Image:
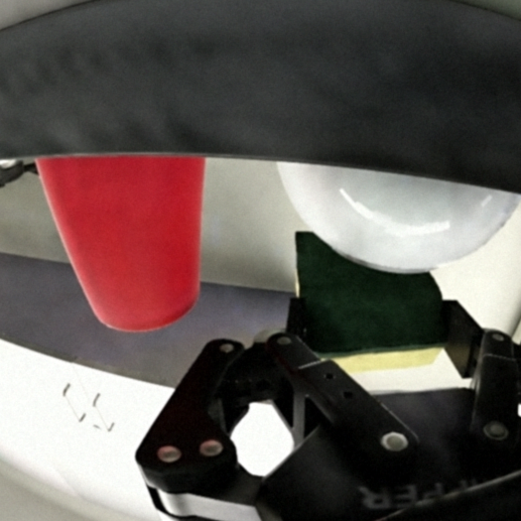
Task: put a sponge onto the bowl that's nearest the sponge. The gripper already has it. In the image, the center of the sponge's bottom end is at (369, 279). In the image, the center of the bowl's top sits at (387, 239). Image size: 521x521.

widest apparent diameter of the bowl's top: 126 px
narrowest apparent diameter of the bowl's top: 54 px
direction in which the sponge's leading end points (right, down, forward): [0.04, -0.70, -0.71]
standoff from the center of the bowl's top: 18.7 mm
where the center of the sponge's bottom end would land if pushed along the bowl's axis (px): (376, 246)
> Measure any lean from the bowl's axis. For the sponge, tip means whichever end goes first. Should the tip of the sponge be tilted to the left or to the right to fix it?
The tip should be tilted to the left.
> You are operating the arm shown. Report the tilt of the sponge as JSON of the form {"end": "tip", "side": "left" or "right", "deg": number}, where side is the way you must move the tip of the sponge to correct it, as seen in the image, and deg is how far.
{"end": "tip", "side": "left", "deg": 2.6}
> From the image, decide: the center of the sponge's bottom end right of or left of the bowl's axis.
left
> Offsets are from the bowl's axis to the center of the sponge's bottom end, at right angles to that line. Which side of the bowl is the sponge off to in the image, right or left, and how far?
Left, 4.7 mm
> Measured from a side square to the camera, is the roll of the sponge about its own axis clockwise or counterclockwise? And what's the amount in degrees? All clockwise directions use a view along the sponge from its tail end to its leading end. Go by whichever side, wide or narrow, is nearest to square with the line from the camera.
clockwise, 21.3 degrees
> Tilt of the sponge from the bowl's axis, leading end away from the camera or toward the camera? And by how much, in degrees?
toward, 16.1 degrees
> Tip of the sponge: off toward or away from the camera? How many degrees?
Toward, 16.1°
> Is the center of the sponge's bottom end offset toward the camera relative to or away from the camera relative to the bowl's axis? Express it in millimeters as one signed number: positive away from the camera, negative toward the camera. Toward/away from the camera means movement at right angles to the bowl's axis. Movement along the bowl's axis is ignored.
-10.0
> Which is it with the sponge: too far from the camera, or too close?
Too close to the camera, 10.0 mm.
